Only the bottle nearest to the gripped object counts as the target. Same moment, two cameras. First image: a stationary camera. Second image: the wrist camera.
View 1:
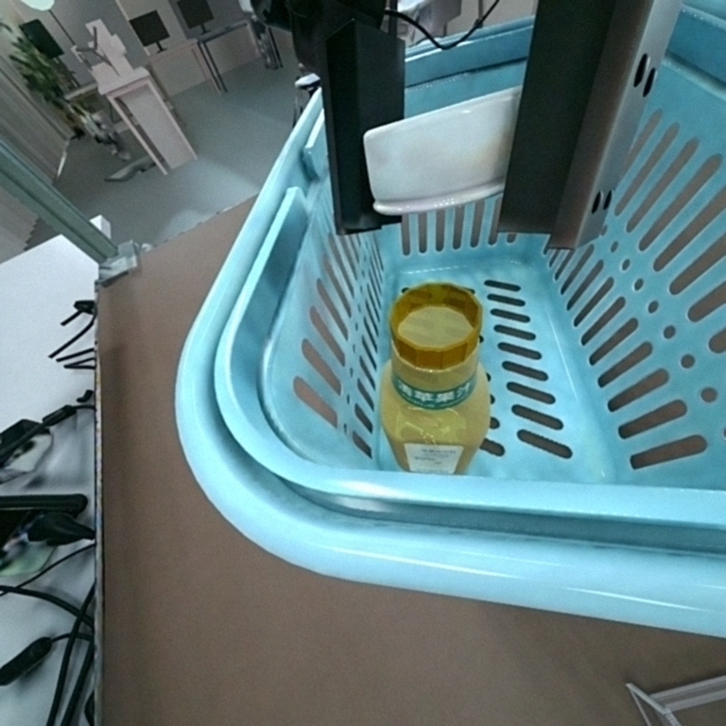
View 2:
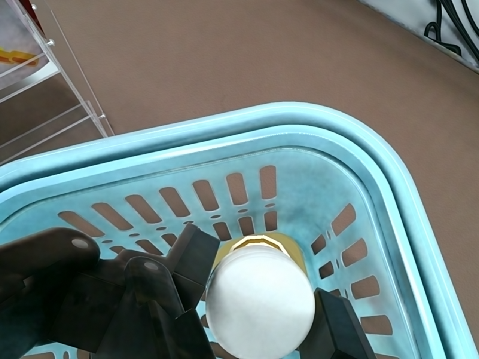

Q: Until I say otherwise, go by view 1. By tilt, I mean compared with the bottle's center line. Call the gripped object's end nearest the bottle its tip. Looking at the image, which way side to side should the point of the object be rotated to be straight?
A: Left
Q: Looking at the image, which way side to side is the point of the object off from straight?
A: Right
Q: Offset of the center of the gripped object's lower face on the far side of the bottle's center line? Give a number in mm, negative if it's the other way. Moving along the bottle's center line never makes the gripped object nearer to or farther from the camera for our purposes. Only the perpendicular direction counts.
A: 13.8
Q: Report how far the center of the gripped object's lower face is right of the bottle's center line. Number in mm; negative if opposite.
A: 1.2
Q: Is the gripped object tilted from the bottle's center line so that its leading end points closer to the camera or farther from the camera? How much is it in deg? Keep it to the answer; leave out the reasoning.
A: closer, 17°
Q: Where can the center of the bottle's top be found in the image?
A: [434, 313]
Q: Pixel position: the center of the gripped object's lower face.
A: [443, 192]
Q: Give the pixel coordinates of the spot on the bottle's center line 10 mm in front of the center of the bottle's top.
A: [435, 293]
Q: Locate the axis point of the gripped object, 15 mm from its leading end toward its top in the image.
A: [441, 121]
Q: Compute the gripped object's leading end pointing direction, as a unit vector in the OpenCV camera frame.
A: [0.22, 0.74, 0.63]
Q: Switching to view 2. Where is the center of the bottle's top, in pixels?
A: [257, 269]
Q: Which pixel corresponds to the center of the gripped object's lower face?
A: [256, 295]
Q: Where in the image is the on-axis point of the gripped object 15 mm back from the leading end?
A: [260, 305]
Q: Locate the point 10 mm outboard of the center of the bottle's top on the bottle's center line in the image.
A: [257, 266]
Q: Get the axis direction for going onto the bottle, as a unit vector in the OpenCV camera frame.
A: [0.07, 0.32, 0.94]
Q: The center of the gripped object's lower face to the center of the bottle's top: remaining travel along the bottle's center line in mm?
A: 34.7 mm
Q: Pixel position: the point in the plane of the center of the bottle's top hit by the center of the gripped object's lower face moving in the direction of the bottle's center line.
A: [259, 299]
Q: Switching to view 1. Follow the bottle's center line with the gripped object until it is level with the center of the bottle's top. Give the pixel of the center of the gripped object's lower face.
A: [438, 286]
